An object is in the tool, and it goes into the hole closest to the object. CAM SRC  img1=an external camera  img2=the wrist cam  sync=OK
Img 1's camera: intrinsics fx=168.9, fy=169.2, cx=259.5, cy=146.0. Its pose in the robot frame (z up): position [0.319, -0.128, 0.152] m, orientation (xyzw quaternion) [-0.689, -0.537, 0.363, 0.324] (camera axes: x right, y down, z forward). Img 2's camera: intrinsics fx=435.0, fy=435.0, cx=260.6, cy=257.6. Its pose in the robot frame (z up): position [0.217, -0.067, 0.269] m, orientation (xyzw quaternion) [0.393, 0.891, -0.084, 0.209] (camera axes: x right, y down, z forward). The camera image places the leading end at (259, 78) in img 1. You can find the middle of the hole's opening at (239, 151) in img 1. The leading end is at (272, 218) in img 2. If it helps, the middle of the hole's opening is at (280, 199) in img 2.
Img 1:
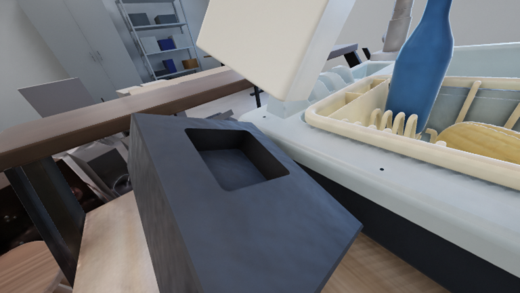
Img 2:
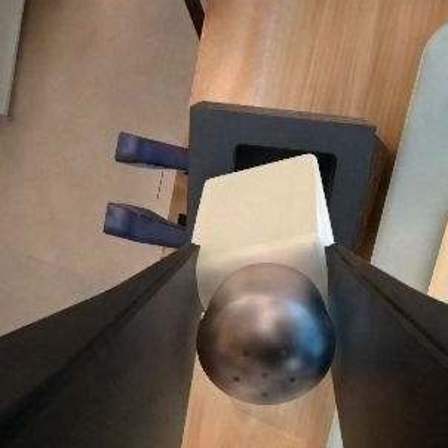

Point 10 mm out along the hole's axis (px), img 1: (247, 134)
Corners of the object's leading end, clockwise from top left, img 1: (191, 47), (247, 64), (307, 100), (281, 103)
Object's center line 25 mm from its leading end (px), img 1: (292, 3)
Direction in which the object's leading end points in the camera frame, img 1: [-0.42, 0.78, 0.46]
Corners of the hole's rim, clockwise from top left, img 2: (233, 143), (338, 154), (322, 250), (226, 240)
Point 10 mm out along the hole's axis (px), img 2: (280, 206)
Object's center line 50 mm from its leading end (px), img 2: (269, 296)
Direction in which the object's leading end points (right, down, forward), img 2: [0.04, -0.43, 0.90]
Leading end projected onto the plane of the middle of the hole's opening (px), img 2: (272, 190)
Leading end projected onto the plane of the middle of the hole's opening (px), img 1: (230, 148)
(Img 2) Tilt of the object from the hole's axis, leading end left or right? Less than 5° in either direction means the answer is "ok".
ok
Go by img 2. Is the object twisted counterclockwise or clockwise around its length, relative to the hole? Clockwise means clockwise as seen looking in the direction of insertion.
Counterclockwise
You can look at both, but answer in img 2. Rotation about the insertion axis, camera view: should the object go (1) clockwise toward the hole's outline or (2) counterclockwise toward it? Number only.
1
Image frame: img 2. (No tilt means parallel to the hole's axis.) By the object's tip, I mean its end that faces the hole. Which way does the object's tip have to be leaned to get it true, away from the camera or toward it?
Away
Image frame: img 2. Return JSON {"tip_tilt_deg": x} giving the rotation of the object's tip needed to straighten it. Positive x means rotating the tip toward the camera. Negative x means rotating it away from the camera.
{"tip_tilt_deg": -1.9}
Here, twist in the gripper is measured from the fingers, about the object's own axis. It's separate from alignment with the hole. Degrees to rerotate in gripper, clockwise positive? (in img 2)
+15.0°
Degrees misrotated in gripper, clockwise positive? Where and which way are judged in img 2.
-15.0°
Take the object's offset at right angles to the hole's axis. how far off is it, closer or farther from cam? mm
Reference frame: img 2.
closer, 3.6 mm
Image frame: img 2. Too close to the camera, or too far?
Too close.
